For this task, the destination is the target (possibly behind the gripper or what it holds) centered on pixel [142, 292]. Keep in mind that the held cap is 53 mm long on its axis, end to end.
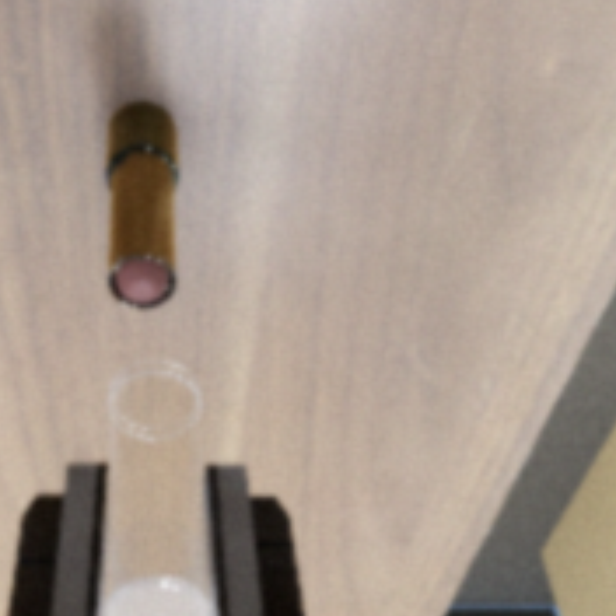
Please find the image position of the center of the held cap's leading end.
(154, 395)
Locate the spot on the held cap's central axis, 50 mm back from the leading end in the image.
(157, 601)
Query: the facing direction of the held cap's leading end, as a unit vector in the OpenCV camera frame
[-0.03, -0.74, 0.67]
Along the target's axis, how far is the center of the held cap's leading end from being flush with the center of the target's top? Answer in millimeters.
31 mm
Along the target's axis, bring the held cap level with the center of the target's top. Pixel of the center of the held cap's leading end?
(153, 291)
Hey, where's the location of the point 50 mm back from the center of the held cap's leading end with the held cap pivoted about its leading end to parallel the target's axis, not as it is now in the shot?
(157, 614)
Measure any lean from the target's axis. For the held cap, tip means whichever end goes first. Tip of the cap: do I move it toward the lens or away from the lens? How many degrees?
Toward the lens, 4°
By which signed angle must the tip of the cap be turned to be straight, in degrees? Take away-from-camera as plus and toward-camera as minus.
-4°
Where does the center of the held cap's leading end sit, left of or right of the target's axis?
right
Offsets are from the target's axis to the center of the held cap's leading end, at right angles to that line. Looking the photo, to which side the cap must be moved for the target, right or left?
Left
